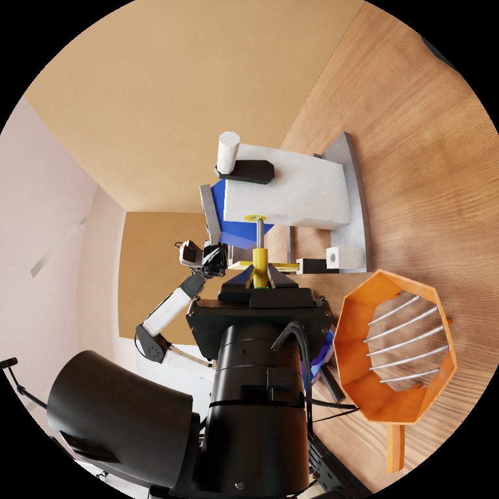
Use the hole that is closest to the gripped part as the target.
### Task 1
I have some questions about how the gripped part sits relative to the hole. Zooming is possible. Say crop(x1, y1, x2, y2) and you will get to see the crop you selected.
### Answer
crop(210, 180, 310, 280)
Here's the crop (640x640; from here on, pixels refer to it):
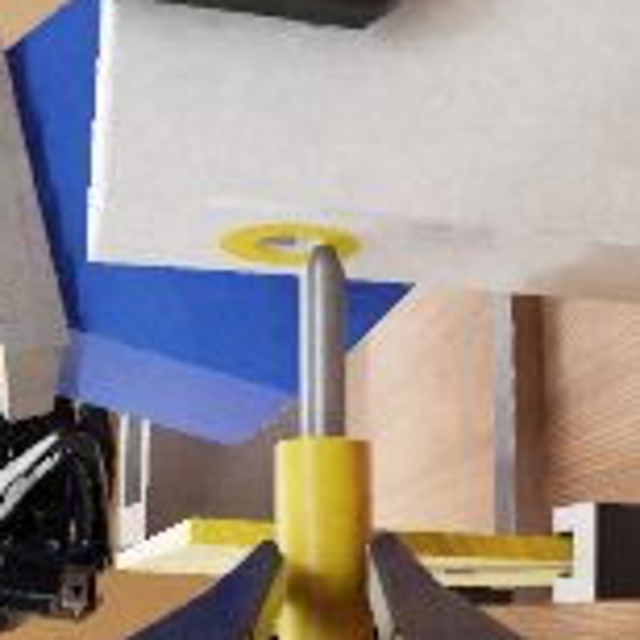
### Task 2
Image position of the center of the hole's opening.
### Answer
(289, 245)
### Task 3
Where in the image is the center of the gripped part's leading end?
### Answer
(323, 246)
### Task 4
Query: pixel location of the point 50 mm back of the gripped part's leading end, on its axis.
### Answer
(324, 522)
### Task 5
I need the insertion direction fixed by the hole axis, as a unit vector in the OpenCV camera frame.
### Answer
[0.02, -0.99, 0.14]
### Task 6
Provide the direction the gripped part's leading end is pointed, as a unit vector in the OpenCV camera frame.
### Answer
[0.01, -0.99, 0.15]
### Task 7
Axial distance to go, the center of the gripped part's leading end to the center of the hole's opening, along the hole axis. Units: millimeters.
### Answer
1 mm
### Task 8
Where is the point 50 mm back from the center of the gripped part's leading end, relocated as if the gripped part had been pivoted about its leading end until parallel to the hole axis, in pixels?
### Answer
(321, 523)
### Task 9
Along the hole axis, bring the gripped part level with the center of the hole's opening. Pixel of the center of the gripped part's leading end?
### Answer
(323, 242)
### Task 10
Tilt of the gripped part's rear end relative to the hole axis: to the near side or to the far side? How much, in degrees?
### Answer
near side, 0.7°
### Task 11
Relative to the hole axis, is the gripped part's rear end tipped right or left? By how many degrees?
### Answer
right, 0.7°
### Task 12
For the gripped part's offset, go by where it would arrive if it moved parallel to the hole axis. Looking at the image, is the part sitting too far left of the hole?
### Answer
No
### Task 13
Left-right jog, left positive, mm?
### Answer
6 mm
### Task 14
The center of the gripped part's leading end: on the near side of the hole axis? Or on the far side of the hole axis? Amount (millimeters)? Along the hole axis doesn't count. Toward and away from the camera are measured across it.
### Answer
Hard to tell from this view: probably between 7 mm to the near side and 4 mm to the far side. I'd look again from closer, or from another side.
